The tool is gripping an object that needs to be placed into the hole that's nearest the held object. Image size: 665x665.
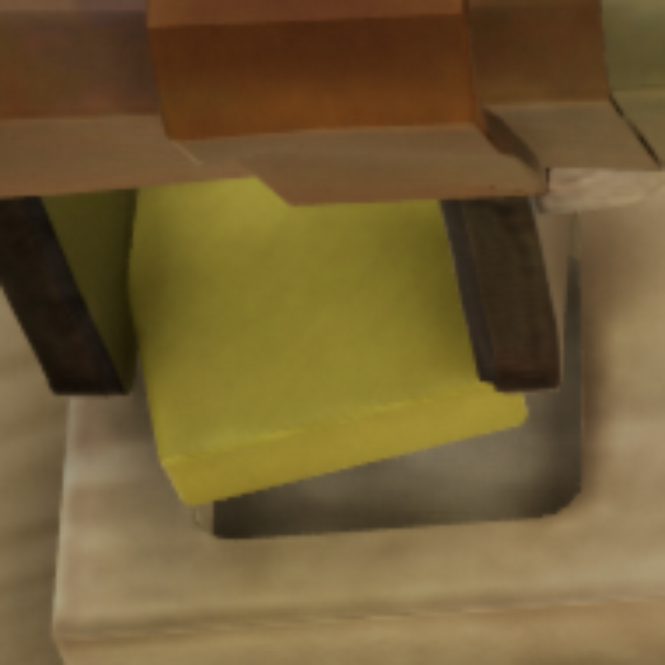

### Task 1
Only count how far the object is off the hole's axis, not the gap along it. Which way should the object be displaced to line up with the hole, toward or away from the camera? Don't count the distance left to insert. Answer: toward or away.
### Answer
toward
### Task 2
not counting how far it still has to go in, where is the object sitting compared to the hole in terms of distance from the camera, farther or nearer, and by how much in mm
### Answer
farther, 1.7 mm
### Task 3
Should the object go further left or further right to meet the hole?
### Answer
right
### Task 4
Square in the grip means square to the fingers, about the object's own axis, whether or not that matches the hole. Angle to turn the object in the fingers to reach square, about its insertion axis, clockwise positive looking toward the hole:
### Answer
+14°
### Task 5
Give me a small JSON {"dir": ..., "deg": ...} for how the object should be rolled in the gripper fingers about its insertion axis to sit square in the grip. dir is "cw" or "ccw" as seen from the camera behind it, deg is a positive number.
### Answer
{"dir": "cw", "deg": 14}
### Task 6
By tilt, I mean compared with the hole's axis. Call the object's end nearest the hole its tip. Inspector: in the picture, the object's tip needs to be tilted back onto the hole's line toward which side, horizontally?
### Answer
Left
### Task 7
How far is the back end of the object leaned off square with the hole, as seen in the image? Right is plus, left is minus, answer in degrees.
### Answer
-3°
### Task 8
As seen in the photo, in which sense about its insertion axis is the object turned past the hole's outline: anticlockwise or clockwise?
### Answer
anticlockwise
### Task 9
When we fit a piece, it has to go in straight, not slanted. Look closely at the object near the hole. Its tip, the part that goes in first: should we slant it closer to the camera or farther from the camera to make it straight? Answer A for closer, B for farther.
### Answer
A
